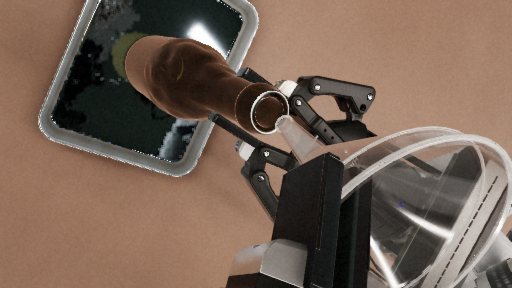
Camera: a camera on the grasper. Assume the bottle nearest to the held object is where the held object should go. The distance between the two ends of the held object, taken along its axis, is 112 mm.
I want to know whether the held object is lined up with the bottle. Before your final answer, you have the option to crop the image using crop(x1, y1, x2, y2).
crop(240, 60, 350, 170)
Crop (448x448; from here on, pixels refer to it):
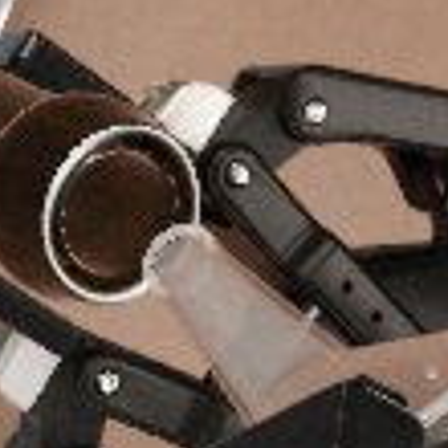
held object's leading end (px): [178, 259]
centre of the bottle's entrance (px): [122, 215]
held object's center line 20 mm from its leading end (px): [234, 320]
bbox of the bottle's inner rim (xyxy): [63, 149, 178, 279]
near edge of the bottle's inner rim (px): [70, 192]
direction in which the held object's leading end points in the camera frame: [-0.34, -0.48, 0.81]
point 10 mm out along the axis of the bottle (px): [157, 230]
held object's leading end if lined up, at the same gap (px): [131, 219]
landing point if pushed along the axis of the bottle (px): [168, 255]
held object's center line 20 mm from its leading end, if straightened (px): [254, 293]
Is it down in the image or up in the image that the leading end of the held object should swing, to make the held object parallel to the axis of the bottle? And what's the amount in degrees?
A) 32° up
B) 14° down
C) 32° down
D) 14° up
B
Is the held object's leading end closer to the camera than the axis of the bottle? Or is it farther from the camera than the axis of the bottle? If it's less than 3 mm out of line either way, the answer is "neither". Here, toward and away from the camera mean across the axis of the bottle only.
farther
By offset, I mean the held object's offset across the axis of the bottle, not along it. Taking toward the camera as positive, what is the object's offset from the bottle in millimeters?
-10.8 mm
